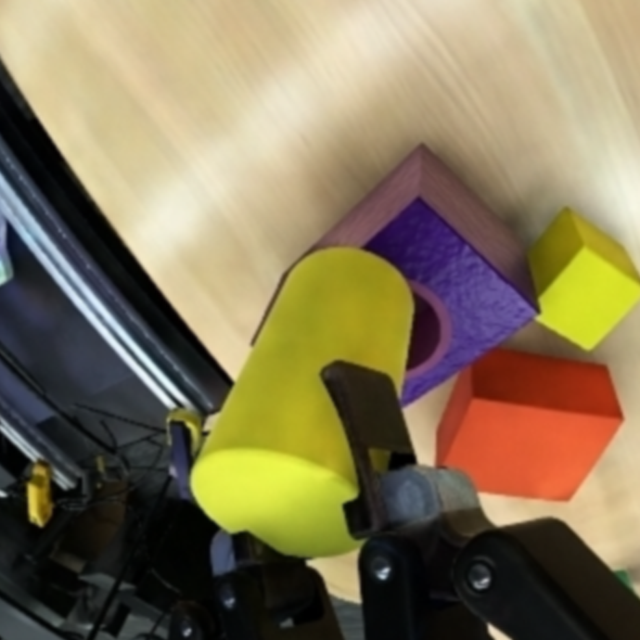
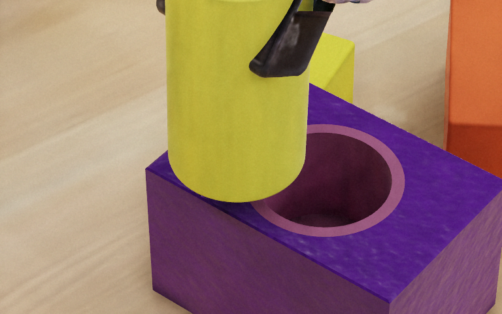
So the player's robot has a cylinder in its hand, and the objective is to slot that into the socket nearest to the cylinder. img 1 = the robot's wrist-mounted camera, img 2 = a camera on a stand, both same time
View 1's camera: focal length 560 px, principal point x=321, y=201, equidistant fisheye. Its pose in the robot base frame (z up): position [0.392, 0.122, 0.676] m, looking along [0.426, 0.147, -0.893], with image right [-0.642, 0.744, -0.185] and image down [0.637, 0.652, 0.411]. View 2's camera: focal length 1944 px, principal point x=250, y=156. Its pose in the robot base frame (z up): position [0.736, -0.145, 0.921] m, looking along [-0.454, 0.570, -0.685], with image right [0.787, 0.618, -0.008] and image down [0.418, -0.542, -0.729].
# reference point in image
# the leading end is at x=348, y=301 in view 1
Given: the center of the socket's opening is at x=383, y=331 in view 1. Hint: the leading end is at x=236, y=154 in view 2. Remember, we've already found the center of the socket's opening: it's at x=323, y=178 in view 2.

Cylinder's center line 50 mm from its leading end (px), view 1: x=310, y=423
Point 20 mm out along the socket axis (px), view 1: x=378, y=368
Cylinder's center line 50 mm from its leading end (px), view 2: x=238, y=23
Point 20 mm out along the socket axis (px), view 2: x=324, y=129
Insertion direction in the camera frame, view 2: [0.01, 0.73, 0.68]
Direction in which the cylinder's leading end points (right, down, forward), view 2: [-0.02, 0.70, 0.71]
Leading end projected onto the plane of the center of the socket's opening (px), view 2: x=237, y=206
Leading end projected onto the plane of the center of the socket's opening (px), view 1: x=357, y=266
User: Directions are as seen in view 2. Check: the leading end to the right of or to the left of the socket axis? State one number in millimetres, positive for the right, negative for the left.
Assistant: -26
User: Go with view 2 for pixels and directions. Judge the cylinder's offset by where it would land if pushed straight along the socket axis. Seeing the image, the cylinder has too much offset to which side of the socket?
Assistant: The left
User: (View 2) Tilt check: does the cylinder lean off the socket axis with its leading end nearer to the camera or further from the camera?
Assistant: Further
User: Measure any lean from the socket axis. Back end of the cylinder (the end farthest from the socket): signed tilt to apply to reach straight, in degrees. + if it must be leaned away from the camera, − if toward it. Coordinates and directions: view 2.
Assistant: 2°
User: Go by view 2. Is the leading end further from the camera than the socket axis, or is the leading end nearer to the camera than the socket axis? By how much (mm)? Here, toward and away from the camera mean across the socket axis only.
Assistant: Nearer, 12 mm
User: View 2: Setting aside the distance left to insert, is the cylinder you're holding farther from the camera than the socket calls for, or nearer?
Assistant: Nearer
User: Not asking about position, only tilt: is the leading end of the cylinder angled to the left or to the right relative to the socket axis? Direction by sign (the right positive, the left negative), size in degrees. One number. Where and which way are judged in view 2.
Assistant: -1
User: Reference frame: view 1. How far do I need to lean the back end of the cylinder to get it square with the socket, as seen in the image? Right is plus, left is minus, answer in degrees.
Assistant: 2°
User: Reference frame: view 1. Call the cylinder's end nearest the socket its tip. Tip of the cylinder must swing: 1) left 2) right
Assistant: 1
